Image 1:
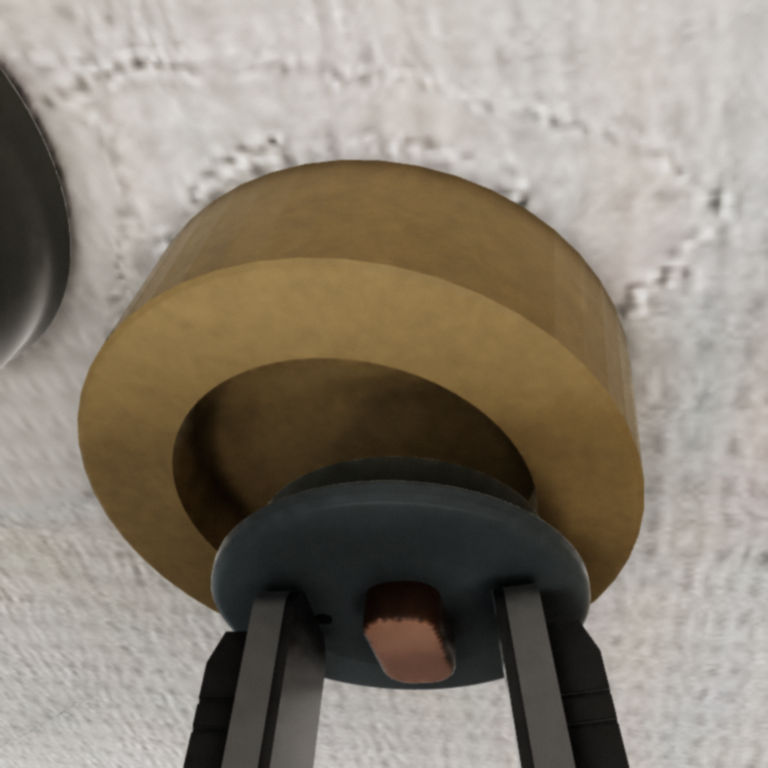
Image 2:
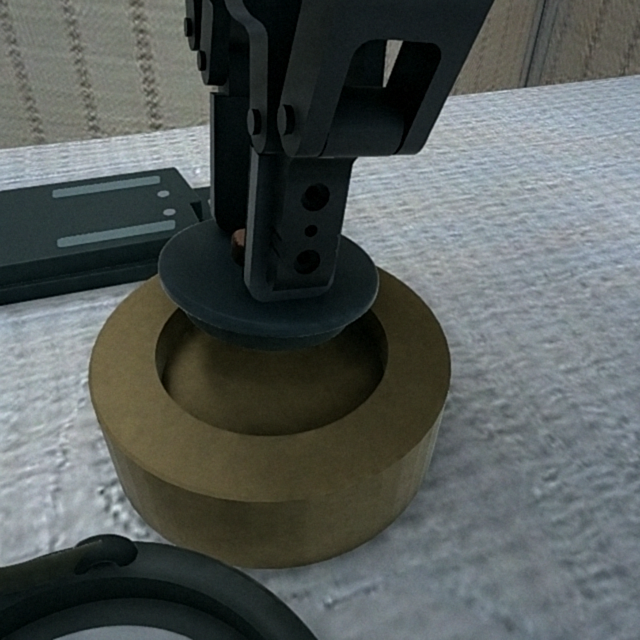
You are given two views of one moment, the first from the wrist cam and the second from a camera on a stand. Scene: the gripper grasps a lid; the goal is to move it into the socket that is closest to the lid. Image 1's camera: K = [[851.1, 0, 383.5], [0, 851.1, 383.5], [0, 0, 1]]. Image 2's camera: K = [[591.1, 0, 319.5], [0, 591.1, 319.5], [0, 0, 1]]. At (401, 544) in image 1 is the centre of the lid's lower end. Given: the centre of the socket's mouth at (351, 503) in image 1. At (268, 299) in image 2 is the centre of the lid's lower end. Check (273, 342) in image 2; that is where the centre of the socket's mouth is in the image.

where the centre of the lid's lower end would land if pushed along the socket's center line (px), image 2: (268, 319)
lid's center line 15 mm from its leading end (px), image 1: (398, 624)
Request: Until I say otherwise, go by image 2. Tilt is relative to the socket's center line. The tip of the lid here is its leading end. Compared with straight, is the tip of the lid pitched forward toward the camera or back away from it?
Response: The tip is pitched forward toward the camera.
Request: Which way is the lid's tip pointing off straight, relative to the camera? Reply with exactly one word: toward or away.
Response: toward
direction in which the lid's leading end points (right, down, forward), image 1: [0.05, -0.73, 0.68]
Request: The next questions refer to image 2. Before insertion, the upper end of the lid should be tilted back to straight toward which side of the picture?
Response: Left
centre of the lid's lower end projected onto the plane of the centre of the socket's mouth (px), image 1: (407, 510)
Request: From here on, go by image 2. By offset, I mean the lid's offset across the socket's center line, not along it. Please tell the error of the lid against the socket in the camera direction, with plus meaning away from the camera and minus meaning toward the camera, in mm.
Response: +10 mm
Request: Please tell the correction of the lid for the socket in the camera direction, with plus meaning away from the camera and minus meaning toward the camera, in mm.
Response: -10 mm
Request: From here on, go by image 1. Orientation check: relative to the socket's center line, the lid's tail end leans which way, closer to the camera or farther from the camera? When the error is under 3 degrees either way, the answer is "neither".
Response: farther
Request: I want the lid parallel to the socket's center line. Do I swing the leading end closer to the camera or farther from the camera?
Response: farther
